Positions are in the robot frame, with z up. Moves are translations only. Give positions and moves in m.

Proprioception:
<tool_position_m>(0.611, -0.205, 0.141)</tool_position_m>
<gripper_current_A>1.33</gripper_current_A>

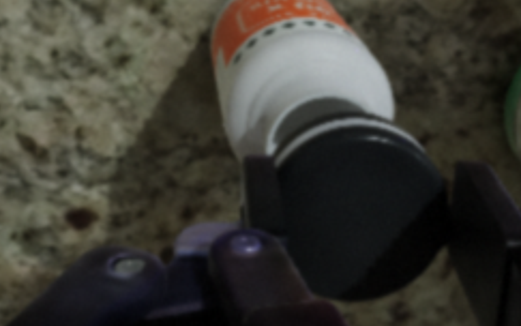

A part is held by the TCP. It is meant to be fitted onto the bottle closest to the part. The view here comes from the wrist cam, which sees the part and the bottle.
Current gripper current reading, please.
1.33 A

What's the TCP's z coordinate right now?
0.141 m

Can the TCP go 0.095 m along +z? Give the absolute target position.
(0.611, -0.205, 0.236)

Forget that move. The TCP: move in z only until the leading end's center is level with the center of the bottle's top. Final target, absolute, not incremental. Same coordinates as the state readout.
(0.611, -0.205, 0.112)
